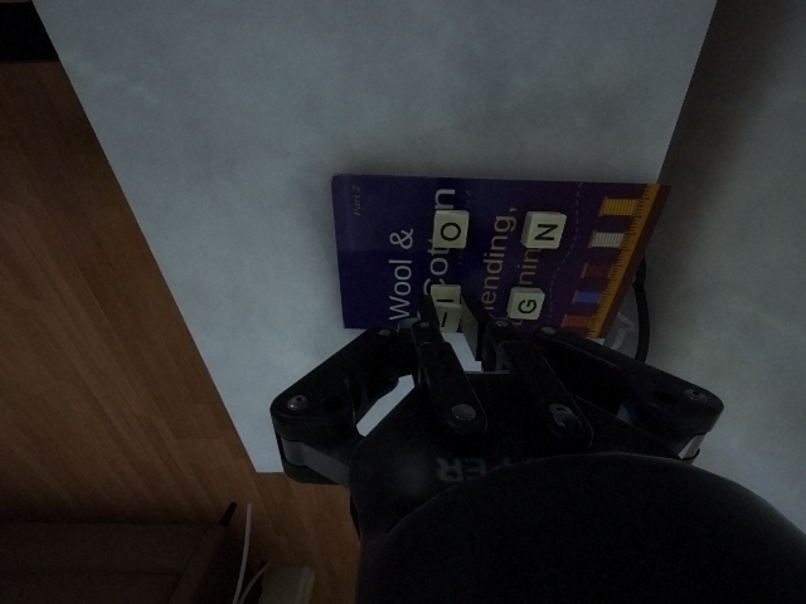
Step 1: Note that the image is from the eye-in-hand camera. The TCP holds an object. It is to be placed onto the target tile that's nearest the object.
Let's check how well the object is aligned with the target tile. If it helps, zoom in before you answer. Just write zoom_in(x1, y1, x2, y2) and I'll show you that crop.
zoom_in(390, 220, 520, 350)
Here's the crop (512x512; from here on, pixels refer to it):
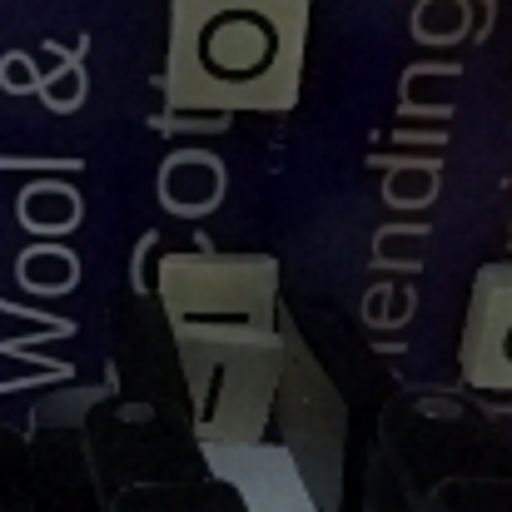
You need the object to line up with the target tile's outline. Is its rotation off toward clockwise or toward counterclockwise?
It's off toward clockwise.
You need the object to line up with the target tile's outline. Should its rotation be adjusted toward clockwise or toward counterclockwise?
It should be adjusted toward counterclockwise.
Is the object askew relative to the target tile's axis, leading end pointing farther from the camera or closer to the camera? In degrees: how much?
6 degrees closer
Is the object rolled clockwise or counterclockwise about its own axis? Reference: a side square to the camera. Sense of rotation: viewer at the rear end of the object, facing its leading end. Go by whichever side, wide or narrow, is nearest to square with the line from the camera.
Clockwise
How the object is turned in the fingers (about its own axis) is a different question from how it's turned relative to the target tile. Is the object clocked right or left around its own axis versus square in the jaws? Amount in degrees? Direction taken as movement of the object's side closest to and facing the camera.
7 degrees right
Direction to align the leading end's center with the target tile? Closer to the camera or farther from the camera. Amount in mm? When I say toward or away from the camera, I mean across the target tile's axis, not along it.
1 mm closer
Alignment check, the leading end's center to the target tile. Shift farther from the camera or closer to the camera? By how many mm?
1 mm closer
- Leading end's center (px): (208, 376)
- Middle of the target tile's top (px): (216, 316)
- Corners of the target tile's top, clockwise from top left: (161, 263), (280, 264), (269, 367), (156, 366)
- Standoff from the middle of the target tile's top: 16 mm
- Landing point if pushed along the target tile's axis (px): (198, 327)
